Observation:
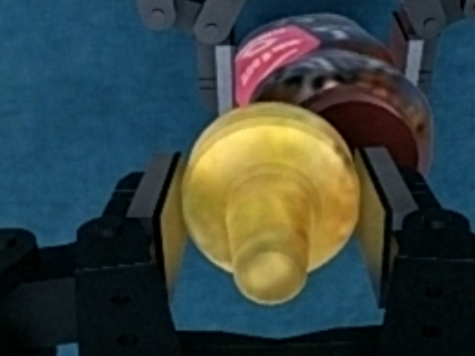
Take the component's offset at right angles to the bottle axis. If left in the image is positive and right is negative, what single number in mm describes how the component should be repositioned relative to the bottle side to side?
-21.6 mm
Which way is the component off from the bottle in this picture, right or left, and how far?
Left, 21.6 mm
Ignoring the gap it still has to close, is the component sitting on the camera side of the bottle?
Yes
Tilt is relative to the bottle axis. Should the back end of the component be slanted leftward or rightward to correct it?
It should be slanted rightward.
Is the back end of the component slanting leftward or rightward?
It slants leftward.
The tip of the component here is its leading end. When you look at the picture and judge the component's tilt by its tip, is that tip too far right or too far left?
The tip is too far right.
